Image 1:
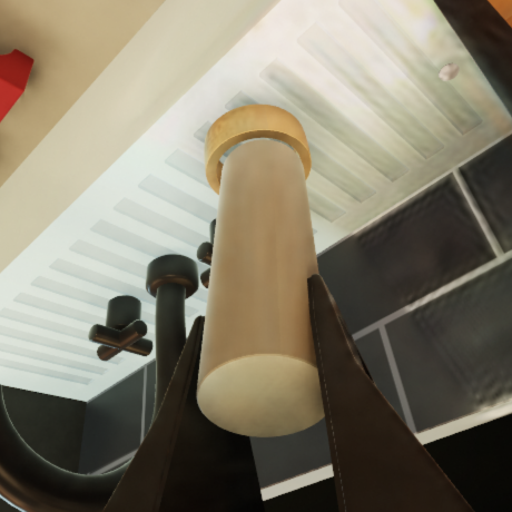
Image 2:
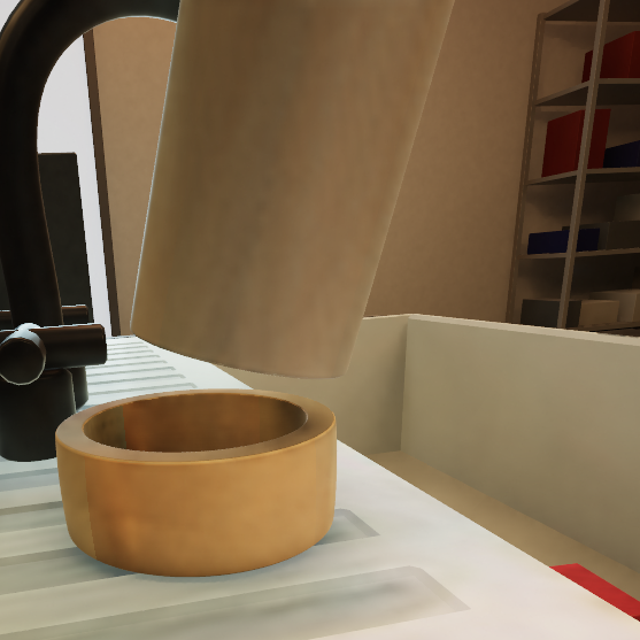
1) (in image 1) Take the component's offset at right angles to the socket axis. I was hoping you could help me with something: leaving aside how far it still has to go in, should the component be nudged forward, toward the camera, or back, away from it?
back
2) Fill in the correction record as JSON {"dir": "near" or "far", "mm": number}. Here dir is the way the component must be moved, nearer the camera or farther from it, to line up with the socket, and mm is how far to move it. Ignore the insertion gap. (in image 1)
{"dir": "far", "mm": 8}
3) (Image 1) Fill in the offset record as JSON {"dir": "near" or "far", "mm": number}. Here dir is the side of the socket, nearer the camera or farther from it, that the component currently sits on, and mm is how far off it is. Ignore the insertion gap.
{"dir": "near", "mm": 8}
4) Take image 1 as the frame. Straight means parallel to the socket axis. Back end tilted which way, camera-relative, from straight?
Toward the camera.
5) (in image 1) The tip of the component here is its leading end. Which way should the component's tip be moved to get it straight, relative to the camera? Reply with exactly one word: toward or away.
toward
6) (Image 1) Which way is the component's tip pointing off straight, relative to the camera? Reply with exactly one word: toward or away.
away
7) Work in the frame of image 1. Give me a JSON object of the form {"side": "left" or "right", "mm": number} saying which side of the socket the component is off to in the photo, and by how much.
{"side": "right", "mm": 1}
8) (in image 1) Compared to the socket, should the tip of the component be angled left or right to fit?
Left.
